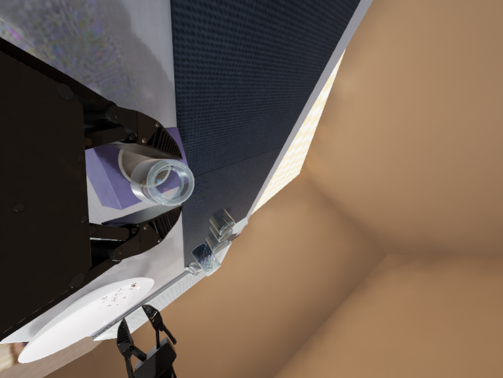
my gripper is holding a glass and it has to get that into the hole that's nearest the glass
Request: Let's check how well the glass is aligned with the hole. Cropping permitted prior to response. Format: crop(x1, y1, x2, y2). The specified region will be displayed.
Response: crop(60, 120, 220, 280)
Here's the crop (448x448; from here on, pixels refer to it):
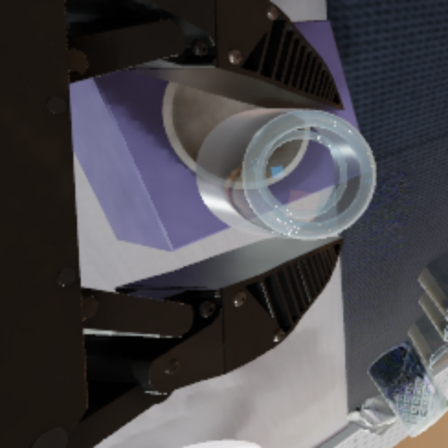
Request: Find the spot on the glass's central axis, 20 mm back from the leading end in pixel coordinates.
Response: [291, 173]
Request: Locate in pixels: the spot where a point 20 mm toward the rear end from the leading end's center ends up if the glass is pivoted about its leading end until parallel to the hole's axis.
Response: [303, 173]
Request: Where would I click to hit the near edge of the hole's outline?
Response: [171, 117]
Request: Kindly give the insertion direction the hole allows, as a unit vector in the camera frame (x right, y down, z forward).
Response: [-0.87, -0.04, 0.49]
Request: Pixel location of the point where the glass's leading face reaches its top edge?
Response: [267, 108]
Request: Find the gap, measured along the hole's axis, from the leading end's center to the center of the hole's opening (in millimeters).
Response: 13.9 mm
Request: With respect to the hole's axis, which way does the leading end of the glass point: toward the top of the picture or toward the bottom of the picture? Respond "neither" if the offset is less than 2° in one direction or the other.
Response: neither
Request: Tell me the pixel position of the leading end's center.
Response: [272, 172]
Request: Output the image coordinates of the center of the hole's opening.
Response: [246, 119]
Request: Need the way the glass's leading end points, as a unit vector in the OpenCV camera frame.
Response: [-0.74, -0.05, 0.67]
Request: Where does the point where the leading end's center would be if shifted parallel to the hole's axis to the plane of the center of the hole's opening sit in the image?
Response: [252, 171]
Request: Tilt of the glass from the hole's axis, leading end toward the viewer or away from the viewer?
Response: away
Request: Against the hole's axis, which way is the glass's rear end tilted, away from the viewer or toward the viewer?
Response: toward
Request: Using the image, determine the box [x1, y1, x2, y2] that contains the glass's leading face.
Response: [195, 109, 334, 234]
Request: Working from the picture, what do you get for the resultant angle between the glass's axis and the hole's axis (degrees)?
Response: 12.3°
